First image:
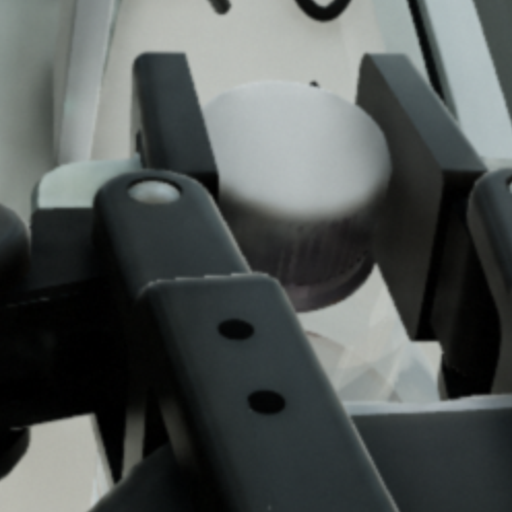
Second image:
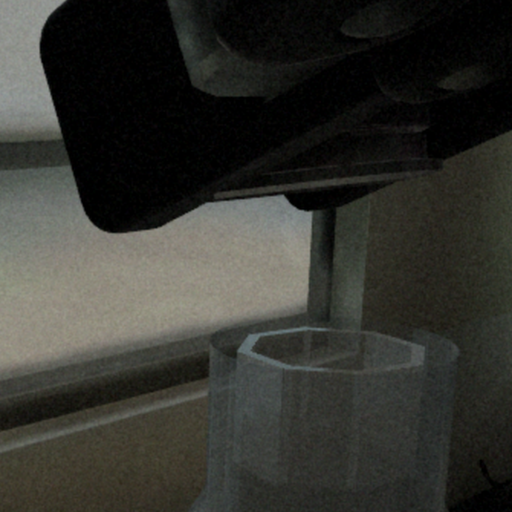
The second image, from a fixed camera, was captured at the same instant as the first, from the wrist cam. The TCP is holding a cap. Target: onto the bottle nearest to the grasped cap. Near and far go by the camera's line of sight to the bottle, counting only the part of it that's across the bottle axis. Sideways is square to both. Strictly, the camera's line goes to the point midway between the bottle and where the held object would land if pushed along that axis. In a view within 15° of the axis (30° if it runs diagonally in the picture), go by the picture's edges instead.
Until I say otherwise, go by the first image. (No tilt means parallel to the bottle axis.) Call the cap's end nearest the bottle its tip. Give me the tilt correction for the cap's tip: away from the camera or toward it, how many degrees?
Away from the camera, 10°
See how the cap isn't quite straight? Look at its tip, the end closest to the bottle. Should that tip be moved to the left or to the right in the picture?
Left
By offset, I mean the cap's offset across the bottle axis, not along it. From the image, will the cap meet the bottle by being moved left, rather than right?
No
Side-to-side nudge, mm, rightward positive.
9 mm
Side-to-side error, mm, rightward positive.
-9 mm
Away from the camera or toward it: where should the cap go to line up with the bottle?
Away from it
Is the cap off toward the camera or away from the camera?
toward the camera
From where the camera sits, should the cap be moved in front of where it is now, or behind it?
behind
